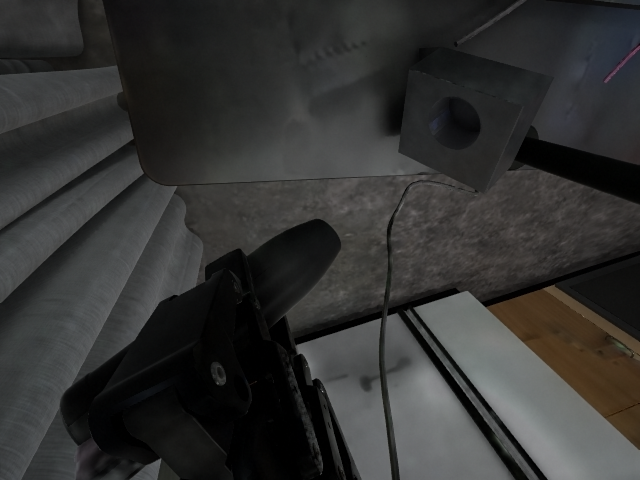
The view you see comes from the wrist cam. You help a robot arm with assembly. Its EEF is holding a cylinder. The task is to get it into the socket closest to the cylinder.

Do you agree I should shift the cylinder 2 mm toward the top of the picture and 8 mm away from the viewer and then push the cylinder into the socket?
Not yet. That move goes the wrong way. Move the cylinder 2 mm toward the top of the picture and 8 mm toward the viewer. Then guide it straight in.
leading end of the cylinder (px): (328, 234)
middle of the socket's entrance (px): (453, 124)
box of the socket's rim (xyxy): [428, 96, 480, 149]
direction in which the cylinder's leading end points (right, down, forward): [0.71, -0.59, 0.39]
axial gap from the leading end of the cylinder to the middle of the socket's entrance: 135 mm
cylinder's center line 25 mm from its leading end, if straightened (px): (298, 258)
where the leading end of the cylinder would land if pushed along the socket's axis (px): (447, 132)
